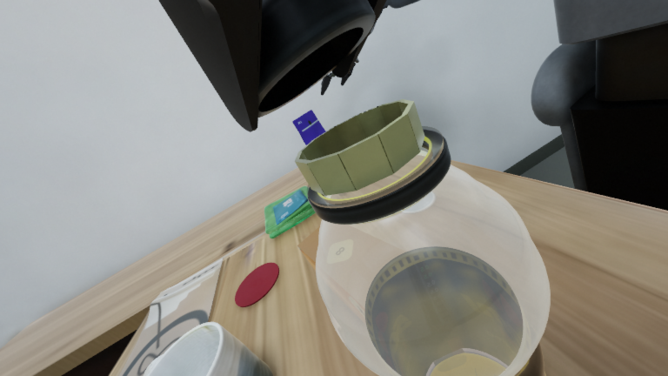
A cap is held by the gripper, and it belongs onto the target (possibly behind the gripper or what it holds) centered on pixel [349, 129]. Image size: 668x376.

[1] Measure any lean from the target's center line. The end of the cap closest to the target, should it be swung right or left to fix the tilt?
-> It should be swung left.

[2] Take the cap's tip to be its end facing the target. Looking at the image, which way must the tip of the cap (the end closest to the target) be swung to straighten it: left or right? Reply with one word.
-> left

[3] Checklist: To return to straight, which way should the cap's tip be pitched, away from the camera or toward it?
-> The tip should be pitched 6° away from the camera.

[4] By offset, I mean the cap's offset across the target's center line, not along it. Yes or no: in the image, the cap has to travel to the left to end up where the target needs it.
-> No

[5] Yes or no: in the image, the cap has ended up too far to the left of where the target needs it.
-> Yes

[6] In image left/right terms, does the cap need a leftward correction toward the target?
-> No

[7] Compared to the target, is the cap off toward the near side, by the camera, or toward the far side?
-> Toward the far side, 5 mm.

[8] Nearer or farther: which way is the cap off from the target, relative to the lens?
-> Farther

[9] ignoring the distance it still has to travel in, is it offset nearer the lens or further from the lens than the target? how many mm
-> further from the lens, 5 mm
